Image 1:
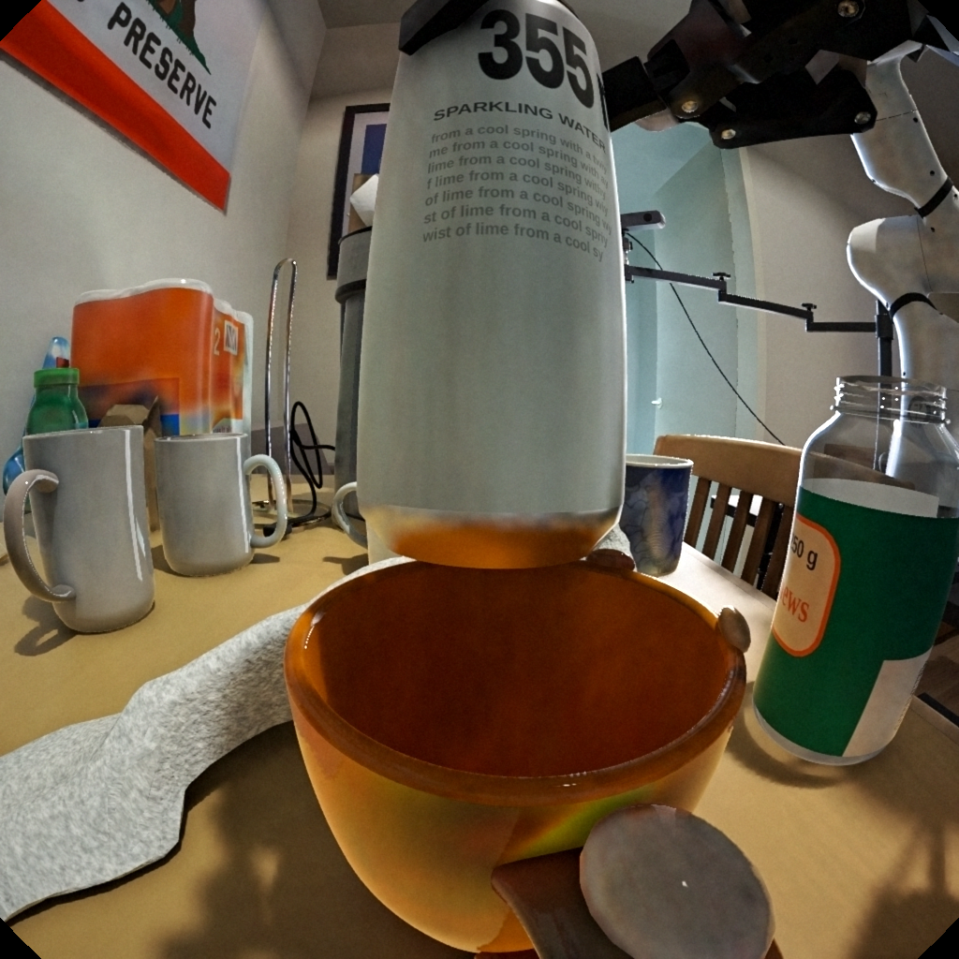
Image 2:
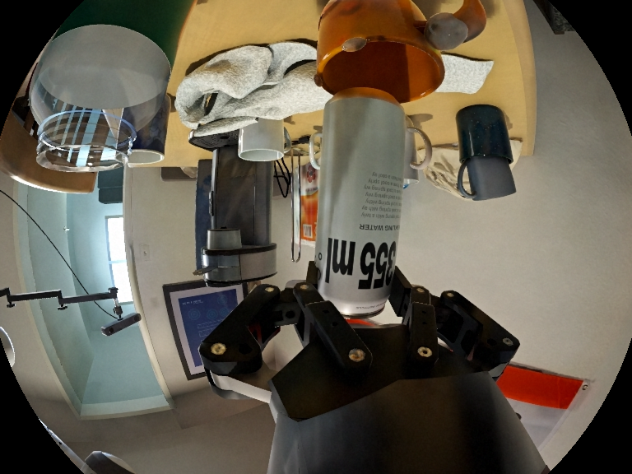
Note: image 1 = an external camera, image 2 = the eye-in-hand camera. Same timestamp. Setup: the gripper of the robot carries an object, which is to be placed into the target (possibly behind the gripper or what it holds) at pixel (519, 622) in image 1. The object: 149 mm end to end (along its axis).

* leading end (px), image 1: (488, 545)
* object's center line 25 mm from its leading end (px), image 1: (491, 432)
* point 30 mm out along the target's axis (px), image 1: (527, 465)
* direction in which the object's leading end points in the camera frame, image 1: [-0.03, 1.00, 0.06]
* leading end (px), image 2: (364, 100)
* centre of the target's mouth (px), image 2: (381, 78)
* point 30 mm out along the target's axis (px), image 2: (386, 117)
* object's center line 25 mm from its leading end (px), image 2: (363, 132)
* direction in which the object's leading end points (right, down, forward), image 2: [0.06, -0.98, -0.17]
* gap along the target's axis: 9.2 mm
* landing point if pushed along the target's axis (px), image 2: (363, 90)
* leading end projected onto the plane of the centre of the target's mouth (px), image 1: (487, 583)
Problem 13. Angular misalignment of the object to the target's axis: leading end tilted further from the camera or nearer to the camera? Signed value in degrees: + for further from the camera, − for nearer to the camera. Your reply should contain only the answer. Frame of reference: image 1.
-6
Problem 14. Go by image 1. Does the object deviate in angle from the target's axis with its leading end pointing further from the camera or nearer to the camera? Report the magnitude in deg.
6° nearer
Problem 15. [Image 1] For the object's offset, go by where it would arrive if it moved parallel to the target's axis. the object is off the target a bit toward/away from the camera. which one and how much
away, 19.1 mm
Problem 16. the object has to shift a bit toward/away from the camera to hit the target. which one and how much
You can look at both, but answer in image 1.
toward, 19.1 mm
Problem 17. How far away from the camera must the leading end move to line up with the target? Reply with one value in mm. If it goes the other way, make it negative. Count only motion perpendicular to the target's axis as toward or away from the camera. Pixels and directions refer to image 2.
-15.1
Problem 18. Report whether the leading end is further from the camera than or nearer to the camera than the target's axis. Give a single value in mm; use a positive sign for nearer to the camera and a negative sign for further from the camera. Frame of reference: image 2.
-15.1
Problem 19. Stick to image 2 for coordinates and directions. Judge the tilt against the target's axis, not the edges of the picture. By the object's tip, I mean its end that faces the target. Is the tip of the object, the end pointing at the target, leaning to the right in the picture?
Yes
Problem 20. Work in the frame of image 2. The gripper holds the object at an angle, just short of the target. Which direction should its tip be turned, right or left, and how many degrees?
Left, 5 degrees
